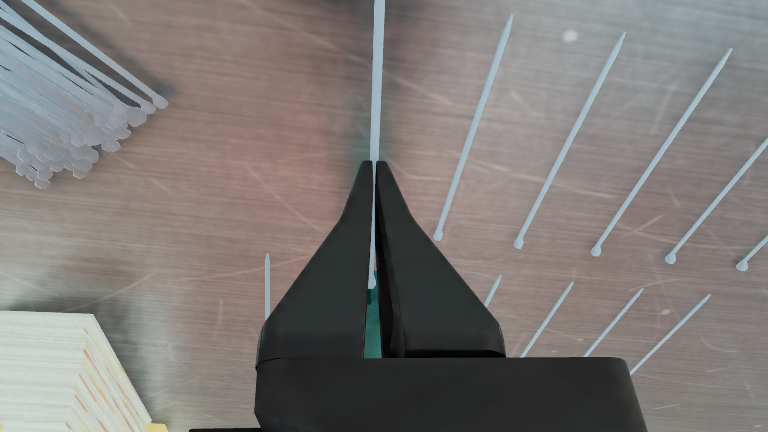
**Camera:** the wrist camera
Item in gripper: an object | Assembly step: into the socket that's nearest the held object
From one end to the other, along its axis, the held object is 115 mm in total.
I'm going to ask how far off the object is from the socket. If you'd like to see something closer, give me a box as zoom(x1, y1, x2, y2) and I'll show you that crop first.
zoom(310, 190, 430, 310)
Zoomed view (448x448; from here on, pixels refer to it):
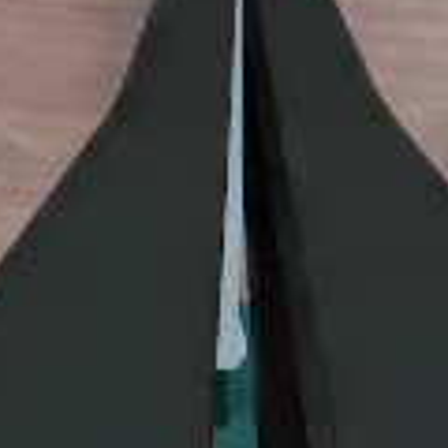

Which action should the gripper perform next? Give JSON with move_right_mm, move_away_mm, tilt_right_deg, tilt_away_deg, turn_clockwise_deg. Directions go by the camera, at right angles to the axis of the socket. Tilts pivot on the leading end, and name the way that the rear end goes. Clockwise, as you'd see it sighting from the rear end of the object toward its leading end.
{"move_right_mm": -2.3, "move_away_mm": -1.6, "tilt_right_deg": 0, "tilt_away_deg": -4, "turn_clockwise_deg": 0}

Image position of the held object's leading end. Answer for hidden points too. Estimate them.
(222, 361)

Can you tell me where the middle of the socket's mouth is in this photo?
(200, 391)

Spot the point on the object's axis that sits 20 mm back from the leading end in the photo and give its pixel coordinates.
(227, 224)

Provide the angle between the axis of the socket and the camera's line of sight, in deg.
36

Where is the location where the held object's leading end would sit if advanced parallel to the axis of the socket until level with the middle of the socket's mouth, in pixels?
(222, 379)
